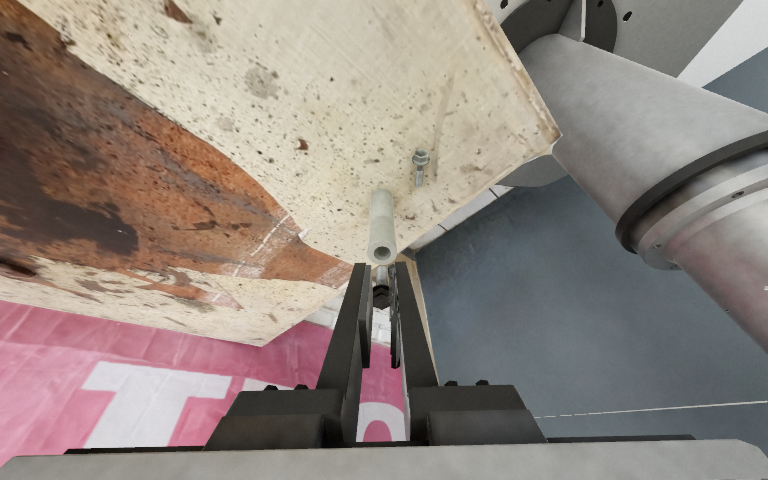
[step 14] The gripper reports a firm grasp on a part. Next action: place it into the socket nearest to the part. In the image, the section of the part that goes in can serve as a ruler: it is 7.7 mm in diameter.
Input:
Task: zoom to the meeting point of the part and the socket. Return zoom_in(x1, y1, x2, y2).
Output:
zoom_in(330, 230, 430, 330)
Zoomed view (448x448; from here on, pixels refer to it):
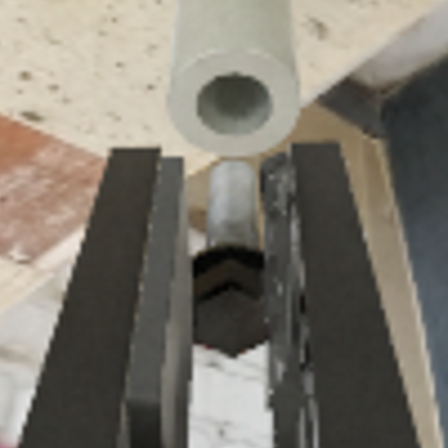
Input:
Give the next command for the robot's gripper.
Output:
Tilt the part's back end 10 deg away from the camera, pivoting on its leading end. Shift the part 3 mm towards the camera. Then push it straight in.
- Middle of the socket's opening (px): (234, 105)
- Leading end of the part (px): (233, 181)
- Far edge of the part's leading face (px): (233, 202)
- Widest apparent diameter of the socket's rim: 78 px
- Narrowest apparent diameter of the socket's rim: 63 px
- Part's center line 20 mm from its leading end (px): (232, 249)
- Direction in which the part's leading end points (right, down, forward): [0.00, -0.38, 0.93]
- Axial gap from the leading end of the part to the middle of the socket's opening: 17 mm
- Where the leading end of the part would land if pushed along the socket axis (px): (232, 118)
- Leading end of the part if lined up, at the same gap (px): (234, 167)
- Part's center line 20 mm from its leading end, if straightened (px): (233, 269)
